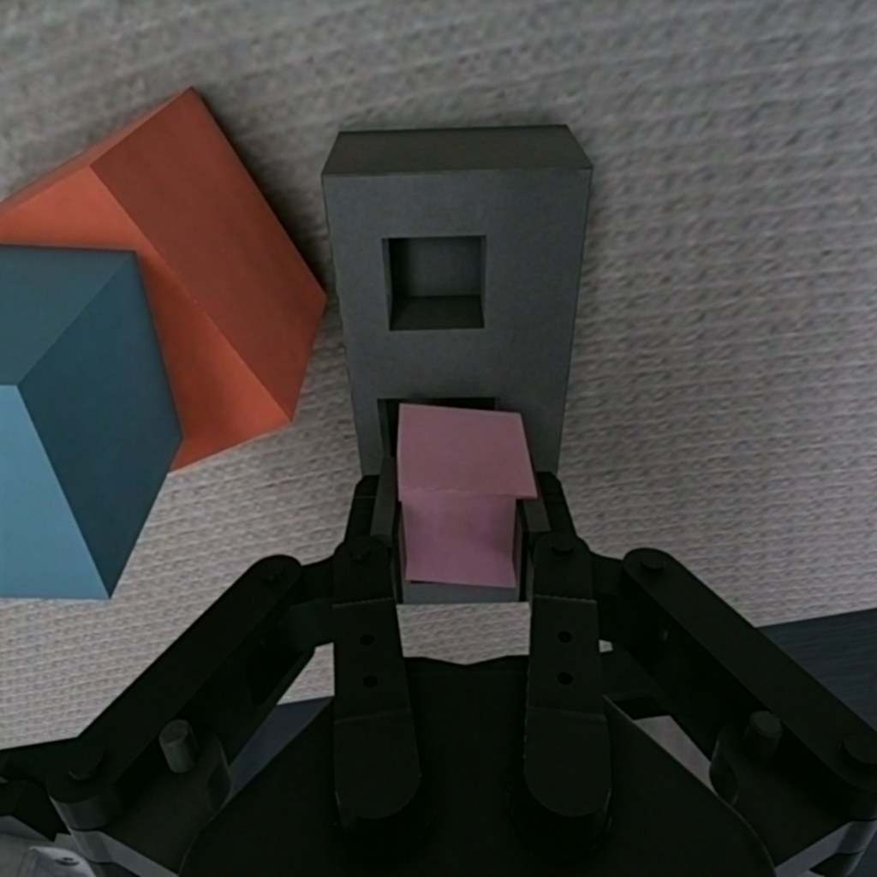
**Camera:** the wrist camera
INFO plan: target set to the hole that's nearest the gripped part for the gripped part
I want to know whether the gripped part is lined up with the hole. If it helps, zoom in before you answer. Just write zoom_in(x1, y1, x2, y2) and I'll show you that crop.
zoom_in(270, 330, 580, 640)
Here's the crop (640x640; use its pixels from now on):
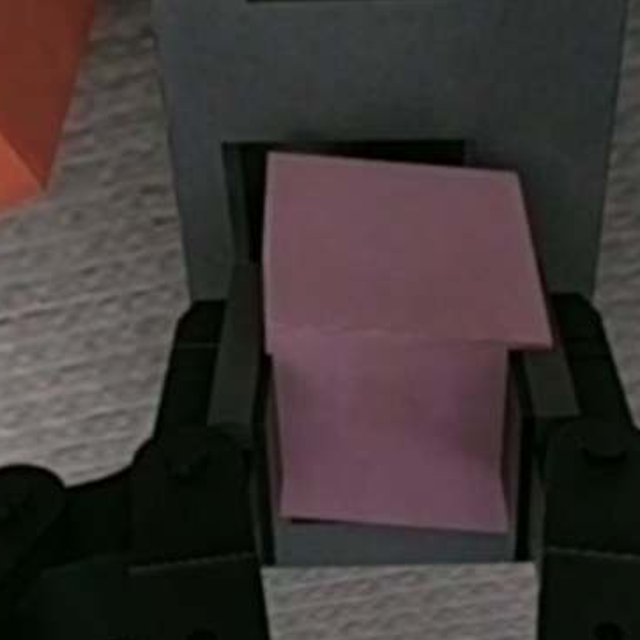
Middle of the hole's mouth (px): [352, 239]
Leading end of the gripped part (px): [382, 259]
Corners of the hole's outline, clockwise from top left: [220, 142], [479, 135], [471, 326], [241, 332]
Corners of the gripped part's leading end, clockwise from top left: [269, 151], [520, 169], [482, 354], [257, 340]
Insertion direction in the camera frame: [-0.01, -0.63, 0.78]
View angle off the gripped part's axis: 40°
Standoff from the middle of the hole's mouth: 8.0 mm
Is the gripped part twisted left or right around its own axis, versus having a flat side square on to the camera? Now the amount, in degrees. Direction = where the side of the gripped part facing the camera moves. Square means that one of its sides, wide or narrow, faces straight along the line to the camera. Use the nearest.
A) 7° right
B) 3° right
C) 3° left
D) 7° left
A
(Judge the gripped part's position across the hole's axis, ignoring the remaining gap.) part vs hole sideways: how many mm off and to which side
4.3 mm, right
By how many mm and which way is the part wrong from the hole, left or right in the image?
4.3 mm right
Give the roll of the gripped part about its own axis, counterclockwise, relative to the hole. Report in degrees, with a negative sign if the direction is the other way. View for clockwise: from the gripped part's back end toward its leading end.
-7
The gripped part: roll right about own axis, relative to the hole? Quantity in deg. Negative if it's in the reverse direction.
7
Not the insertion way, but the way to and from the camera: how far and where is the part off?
2.7 mm too close to the camera
